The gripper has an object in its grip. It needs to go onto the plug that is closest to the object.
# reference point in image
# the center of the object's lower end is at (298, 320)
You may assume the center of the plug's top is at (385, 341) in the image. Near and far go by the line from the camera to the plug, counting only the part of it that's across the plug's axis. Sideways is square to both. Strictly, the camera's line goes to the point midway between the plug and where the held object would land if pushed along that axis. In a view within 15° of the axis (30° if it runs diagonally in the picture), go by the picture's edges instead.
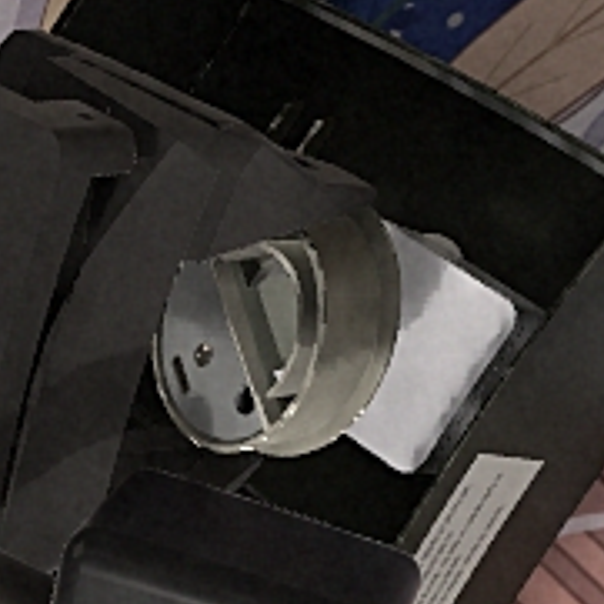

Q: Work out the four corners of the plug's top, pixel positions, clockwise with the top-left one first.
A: (365, 208), (527, 310), (412, 483), (260, 376)
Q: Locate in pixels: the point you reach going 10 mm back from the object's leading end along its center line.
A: (263, 324)
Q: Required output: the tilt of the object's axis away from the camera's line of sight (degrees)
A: 44.0°
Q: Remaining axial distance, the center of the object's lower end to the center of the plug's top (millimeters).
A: 32.7 mm
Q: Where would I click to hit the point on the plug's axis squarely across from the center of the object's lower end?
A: (304, 324)
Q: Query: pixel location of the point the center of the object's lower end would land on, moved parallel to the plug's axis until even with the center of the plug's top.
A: (379, 337)
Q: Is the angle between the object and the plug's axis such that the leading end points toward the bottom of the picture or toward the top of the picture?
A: up
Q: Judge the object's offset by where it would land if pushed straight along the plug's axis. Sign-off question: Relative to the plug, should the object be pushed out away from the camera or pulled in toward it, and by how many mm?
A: In toward the camera, 2.1 mm
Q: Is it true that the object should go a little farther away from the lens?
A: No
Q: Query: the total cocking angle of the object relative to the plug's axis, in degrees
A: 13.4°
